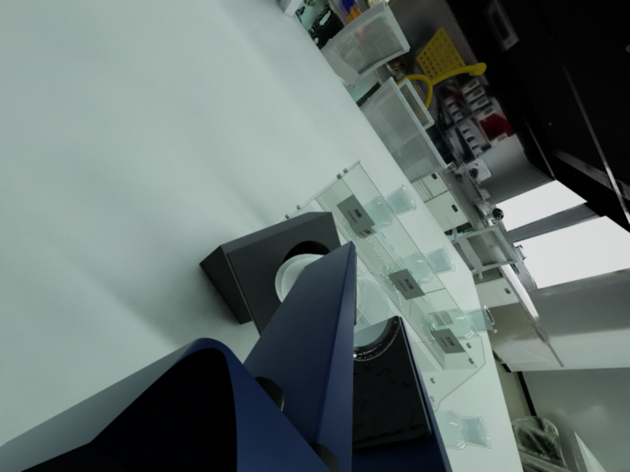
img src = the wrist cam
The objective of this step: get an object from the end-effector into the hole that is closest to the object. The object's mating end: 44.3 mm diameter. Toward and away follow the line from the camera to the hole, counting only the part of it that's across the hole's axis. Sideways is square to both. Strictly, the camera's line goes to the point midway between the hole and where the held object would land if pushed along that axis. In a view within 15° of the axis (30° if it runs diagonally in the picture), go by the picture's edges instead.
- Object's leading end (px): (303, 282)
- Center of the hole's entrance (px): (309, 269)
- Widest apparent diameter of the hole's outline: 60 px
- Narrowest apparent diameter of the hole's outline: 51 px
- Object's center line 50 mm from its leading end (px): (328, 295)
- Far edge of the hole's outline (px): (329, 282)
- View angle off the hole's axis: 29°
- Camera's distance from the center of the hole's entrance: 18.4 cm
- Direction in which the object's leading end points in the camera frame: [-0.33, 0.05, 0.94]
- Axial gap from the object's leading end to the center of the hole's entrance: 6 mm
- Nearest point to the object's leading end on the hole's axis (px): (312, 271)
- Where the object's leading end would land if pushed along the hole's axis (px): (300, 280)
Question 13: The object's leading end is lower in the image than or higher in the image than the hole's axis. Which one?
Lower
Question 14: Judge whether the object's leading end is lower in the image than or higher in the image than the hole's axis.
Lower
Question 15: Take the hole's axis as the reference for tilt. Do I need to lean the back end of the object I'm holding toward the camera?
No.
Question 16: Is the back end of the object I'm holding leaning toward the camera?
Yes.
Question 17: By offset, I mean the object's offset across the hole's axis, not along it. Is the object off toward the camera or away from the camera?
toward the camera
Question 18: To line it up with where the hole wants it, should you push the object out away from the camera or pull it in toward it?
Push out
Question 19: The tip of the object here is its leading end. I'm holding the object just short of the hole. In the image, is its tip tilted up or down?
Down
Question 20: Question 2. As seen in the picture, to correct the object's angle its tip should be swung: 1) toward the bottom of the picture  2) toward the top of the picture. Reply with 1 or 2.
2
